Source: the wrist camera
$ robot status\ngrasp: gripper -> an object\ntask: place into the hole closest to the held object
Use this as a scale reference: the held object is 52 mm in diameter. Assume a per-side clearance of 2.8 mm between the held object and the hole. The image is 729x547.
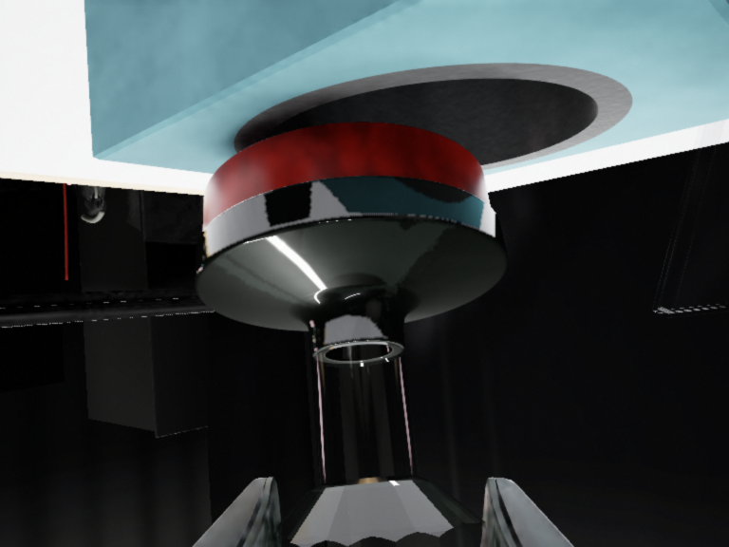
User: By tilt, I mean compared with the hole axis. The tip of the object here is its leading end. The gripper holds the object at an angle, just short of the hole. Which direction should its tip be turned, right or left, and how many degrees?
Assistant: Right, 2 degrees
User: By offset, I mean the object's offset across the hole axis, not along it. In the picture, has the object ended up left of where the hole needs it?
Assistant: Yes
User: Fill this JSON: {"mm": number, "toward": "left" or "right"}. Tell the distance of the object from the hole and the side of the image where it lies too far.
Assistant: {"mm": 15, "toward": "left"}
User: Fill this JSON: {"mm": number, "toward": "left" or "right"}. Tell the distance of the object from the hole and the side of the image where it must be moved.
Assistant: {"mm": 15, "toward": "right"}
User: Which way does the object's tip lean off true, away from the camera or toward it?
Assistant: Away
